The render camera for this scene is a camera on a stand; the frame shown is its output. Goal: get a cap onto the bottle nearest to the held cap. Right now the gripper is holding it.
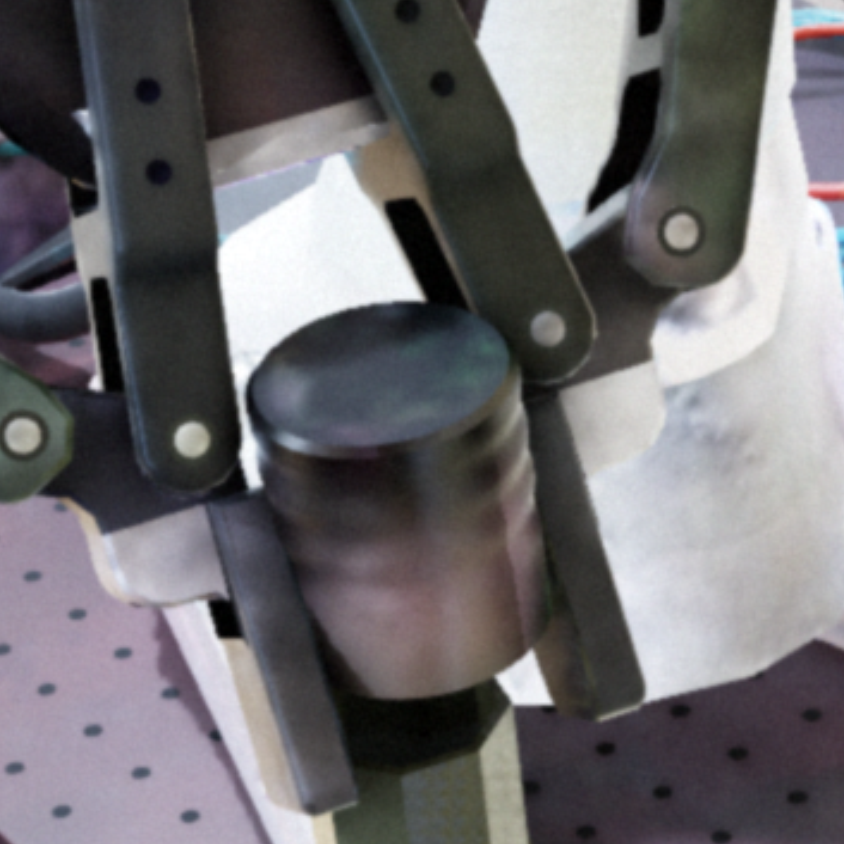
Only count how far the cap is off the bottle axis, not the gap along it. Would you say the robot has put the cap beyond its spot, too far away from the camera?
No

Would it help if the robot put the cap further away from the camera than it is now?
Yes

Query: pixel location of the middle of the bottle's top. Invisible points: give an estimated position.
[403, 708]

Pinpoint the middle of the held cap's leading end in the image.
[420, 617]

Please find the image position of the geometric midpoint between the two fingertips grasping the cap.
[461, 754]

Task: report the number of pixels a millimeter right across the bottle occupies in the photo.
8.5

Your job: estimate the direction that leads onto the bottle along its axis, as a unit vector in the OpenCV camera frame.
[0.11, 0.79, 0.60]

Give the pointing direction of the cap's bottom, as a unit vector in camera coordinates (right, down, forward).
[0.14, 0.78, 0.61]

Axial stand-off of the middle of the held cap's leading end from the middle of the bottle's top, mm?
14.0 mm

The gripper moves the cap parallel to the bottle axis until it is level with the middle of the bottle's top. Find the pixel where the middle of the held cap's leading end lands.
[431, 712]

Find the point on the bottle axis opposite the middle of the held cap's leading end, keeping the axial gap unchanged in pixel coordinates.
[391, 613]
